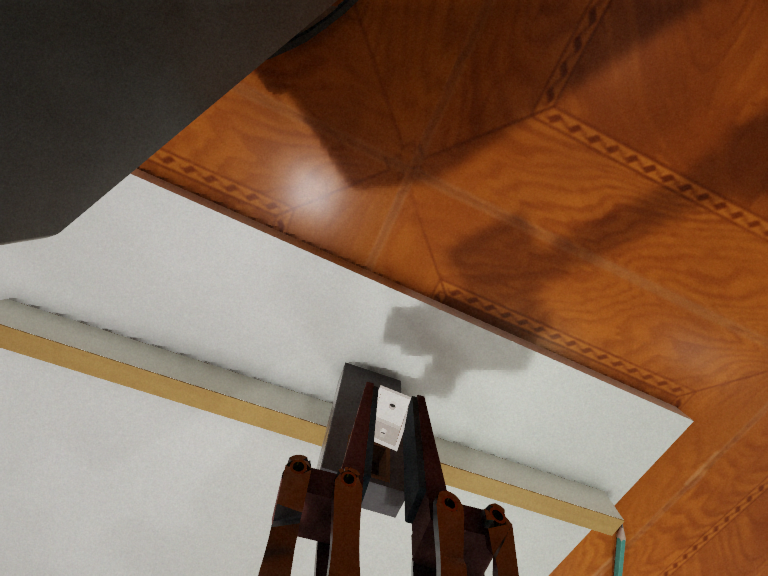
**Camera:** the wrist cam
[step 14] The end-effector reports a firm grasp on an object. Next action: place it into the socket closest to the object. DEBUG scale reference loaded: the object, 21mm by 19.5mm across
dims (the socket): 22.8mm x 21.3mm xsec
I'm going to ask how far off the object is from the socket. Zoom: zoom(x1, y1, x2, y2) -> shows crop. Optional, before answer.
zoom(290, 360, 440, 510)
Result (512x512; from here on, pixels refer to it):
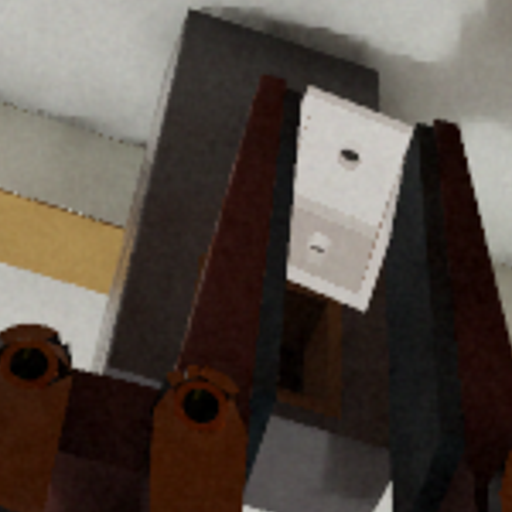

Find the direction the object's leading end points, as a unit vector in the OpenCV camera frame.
[-0.27, 0.92, 0.29]

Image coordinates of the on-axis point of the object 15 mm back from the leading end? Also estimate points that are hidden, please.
(342, 174)

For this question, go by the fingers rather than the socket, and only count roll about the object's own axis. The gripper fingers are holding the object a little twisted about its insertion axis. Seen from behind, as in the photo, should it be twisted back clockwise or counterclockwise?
Counterclockwise

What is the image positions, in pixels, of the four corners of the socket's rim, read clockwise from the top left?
(212, 265), (328, 301), (327, 402), (199, 363)

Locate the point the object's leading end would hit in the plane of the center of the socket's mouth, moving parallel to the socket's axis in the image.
(276, 336)

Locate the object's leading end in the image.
(318, 246)

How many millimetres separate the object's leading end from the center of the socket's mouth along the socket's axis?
20.9 mm

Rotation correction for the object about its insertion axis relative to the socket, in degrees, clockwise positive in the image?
-14

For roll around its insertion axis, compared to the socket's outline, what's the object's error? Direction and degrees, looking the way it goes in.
Clockwise 14°

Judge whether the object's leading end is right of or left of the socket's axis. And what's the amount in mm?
1.7 mm right

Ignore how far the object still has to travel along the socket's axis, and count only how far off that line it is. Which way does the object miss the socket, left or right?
right

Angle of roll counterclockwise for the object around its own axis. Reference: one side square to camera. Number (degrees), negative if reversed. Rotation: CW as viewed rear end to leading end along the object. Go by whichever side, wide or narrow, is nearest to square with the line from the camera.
-1
